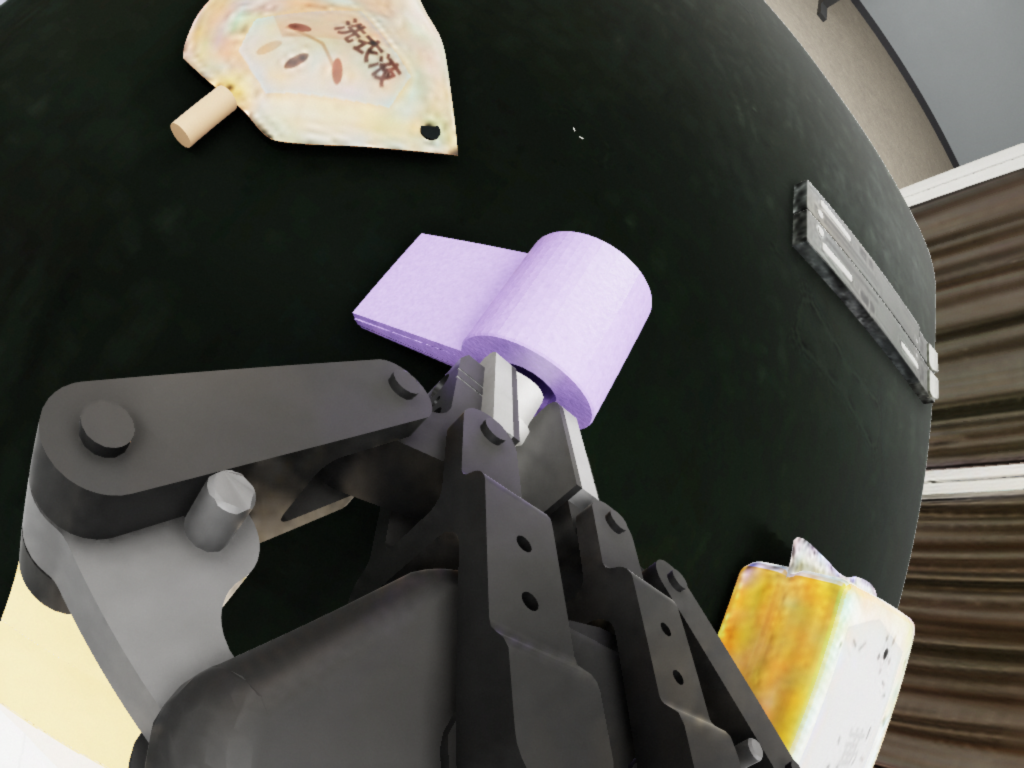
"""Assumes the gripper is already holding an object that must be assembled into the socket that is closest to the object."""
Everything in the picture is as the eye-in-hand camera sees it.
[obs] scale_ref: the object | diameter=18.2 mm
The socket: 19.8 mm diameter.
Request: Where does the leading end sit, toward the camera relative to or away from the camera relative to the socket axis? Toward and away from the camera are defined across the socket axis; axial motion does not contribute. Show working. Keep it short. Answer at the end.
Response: Leading end at x=520, y=384, socket at x=524, y=386
Gap along the axis ≈ 0.7 mm
Pushed straight in, it lands at x=521, y=382
Its miss has a component of 1.7 px toward the camera
Scale that way ≈ 1.5 px/mm
Offset = 1.7 / 1.5 = 1.1 mm
Answer: Toward
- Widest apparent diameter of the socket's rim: 73 px
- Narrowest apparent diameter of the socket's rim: 30 px
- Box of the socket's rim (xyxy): [493, 362, 557, 408]
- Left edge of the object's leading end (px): x=496, y=369
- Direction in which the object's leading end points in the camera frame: [0.50, -0.78, 0.37]
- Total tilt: 2°
